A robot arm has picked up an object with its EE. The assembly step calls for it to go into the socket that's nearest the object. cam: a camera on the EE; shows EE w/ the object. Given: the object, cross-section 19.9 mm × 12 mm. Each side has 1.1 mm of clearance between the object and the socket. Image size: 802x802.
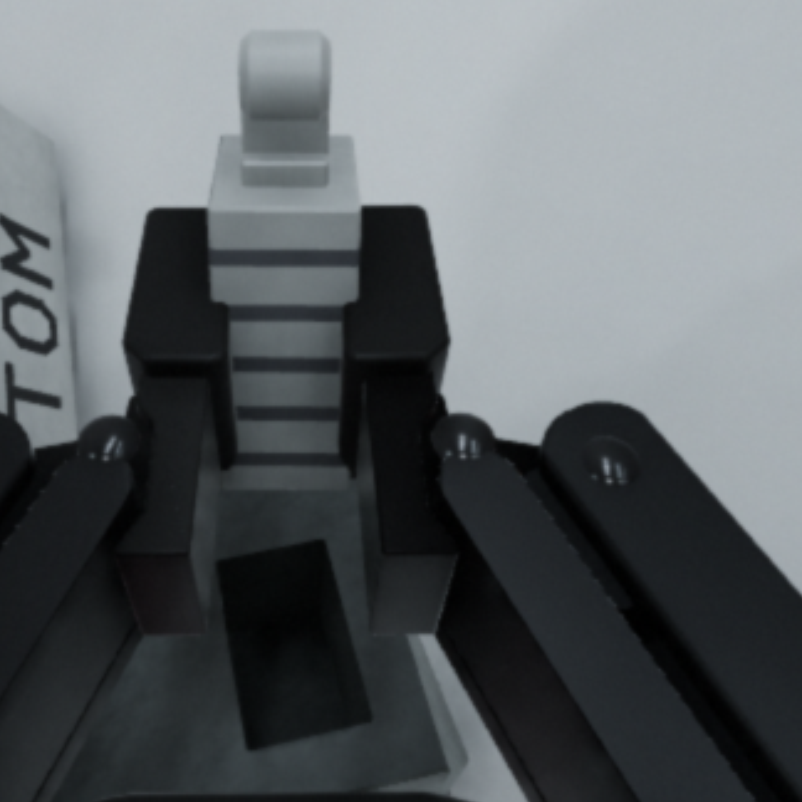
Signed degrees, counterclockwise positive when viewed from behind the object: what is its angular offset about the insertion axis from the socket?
-13.2
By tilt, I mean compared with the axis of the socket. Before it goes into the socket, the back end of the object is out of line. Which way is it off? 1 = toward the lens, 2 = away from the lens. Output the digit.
2
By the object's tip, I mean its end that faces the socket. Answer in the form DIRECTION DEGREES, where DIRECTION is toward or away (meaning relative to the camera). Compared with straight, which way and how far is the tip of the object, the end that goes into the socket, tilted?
toward 13.9
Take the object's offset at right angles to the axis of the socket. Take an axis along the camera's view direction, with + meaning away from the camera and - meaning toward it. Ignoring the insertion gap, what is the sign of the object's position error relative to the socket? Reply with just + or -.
+
